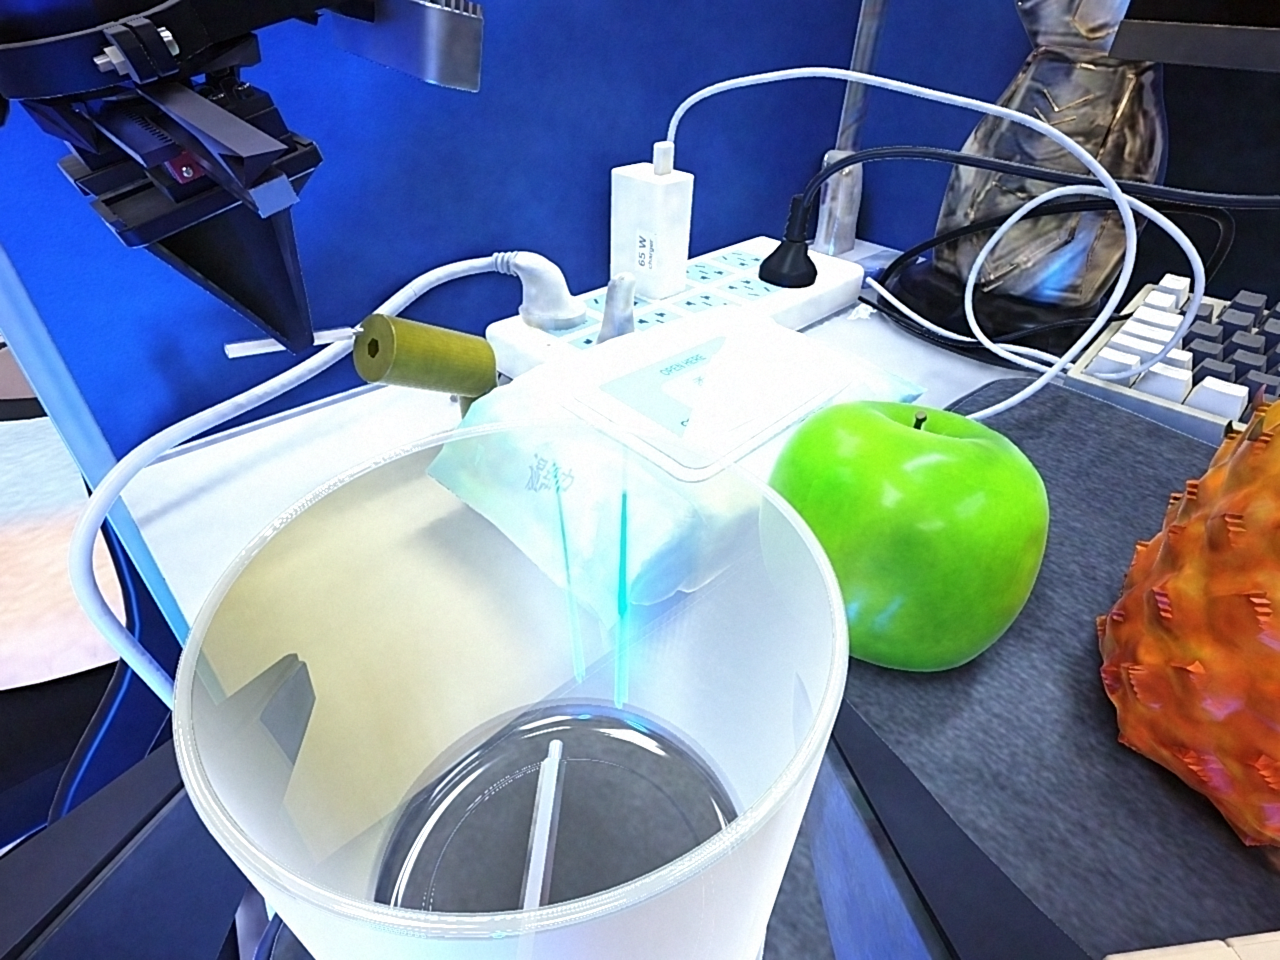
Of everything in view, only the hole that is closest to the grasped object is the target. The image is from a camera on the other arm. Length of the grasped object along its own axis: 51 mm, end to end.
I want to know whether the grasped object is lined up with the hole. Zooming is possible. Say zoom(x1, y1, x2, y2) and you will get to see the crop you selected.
zoom(310, 290, 420, 400)
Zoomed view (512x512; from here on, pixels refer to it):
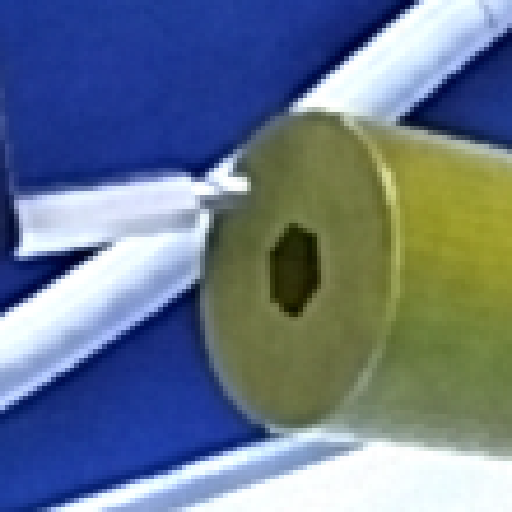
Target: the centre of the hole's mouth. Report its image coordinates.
(294, 269)
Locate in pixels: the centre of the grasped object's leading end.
(245, 189)
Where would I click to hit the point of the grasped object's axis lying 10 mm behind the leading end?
(131, 206)
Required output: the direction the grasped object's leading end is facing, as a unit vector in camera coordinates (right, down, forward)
[0.75, -0.28, 0.60]
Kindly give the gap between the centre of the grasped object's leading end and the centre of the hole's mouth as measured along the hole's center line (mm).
2.8
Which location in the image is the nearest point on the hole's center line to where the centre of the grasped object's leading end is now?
(265, 264)
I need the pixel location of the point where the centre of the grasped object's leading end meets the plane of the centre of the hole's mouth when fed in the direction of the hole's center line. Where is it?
(274, 195)
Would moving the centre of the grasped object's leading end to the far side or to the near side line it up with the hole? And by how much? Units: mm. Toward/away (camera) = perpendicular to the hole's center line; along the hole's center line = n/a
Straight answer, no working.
4.5 mm to the near side
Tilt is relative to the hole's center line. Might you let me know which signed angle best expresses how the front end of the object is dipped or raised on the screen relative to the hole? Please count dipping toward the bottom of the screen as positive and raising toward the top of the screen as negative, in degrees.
-20°
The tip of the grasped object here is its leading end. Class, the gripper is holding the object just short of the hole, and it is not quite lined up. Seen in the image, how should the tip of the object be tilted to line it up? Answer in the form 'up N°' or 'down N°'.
down 20°
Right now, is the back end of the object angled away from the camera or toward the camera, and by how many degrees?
Away from the camera, 13 degrees
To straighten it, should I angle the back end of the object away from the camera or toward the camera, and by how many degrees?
Toward the camera, 13 degrees
